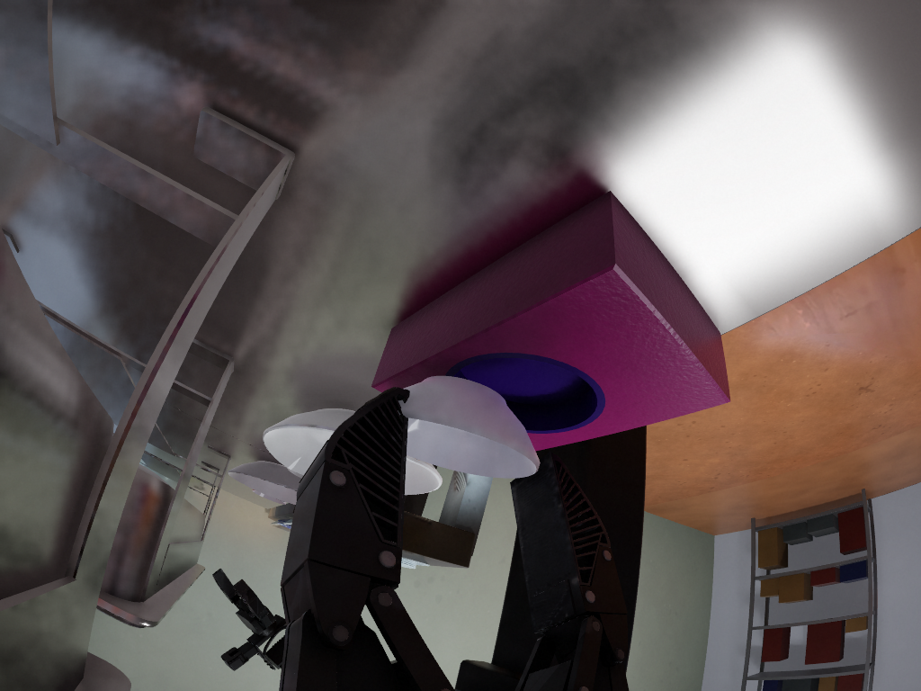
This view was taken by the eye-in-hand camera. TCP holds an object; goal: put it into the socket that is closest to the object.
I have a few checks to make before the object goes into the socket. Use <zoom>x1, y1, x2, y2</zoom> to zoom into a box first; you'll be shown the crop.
<zoom>160, 110, 630, 580</zoom>
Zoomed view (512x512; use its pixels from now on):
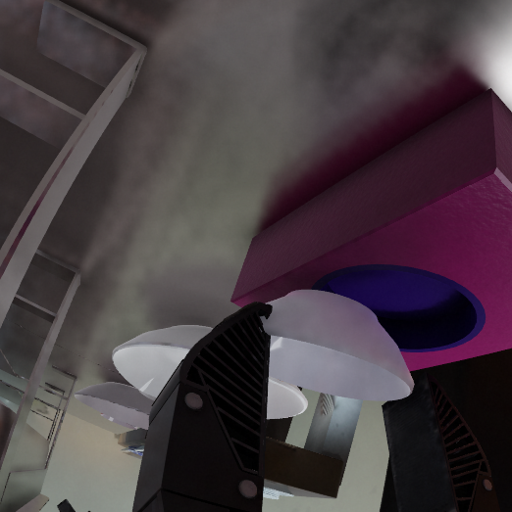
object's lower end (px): [331, 311]
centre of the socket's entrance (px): [396, 315]
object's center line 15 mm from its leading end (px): [320, 348]
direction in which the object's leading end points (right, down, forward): [0.25, -0.86, 0.45]
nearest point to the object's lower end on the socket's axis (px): [393, 331]
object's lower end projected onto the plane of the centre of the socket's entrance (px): [334, 294]
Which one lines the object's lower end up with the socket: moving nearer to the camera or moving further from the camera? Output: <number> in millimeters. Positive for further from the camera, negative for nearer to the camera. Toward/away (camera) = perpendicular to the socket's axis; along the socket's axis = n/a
7.2
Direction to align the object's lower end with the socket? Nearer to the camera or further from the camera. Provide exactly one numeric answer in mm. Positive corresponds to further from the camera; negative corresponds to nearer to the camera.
7.2
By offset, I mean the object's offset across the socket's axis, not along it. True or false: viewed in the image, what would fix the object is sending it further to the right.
True
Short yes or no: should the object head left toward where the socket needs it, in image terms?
No
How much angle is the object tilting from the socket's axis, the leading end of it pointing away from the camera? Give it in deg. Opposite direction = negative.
-6
